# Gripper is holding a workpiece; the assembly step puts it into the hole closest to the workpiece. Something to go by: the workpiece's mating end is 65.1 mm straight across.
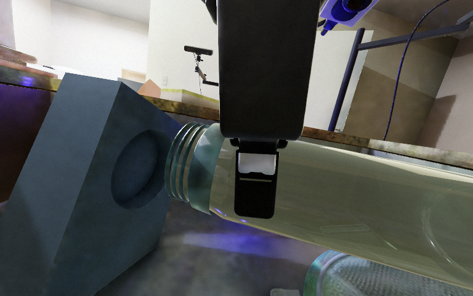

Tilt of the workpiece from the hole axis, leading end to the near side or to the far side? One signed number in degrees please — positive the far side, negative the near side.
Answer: 0
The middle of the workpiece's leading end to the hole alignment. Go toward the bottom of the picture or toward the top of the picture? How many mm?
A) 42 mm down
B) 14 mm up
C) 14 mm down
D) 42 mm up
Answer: C
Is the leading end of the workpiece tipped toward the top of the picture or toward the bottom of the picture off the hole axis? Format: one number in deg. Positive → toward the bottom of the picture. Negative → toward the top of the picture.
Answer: 0
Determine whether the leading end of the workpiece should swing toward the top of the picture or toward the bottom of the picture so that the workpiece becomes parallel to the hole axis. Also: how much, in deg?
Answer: 0°
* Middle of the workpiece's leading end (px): (187,159)
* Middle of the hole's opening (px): (149,168)
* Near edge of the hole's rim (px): (115,162)
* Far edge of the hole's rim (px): (170,171)
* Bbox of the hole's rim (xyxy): [110, 129, 173, 209]
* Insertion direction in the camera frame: [-0.97, -0.20, 0.13]
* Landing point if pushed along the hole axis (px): (154,151)
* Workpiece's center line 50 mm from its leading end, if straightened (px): (247,173)
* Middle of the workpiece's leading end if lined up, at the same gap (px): (183,176)
